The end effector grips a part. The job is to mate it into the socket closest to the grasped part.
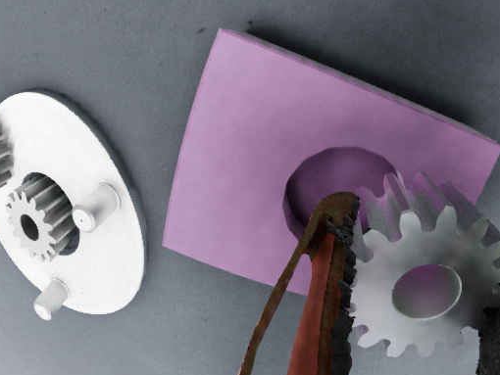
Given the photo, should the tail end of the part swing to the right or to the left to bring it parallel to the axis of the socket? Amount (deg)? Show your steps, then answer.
Leading end at (405, 242)
20 mm back along its center line: (422, 281)
If it were straight, that would be at (425, 284)
The difference has a component of 2.7 px to the left
At about 4.33 px/mm, that's 2.7 / 4.33 = 0.6 mm
Its tail end leans asin(0.6 / 20) = 2° that way, so its leading end points to the right
Answer: Right, 2°
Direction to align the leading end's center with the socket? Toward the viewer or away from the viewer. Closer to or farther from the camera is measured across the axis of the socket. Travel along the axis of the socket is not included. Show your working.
Leading end at (405, 242), socket at (346, 207)
Gap along the axis ≈ 35.9 mm
Pushed straight in, it lands at (383, 192)
Its miss has a component of 3.2 px toward the viewer
Scale that way ≈ 2.45 px/mm
Offset = 3.2 / 2.45 = 1.3 mm
Answer: Away
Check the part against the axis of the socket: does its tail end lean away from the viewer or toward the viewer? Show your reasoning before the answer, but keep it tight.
Leading end at (405, 242)
20 mm back along its center line: (422, 281)
If it were straight, that would be at (425, 284)
The difference has a component of 3.5 px toward the viewer
At about 3.21 px/mm, that's 3.5 / 3.21 = 1.1 mm
Its tail end leans asin(1.1 / 20) = 3° that way, so its leading end points away from the viewer
Answer: Toward
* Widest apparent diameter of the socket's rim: 125 px
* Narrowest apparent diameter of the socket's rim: 113 px
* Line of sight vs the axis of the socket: 26°
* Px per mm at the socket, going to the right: 2.7
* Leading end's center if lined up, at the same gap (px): (356, 261)
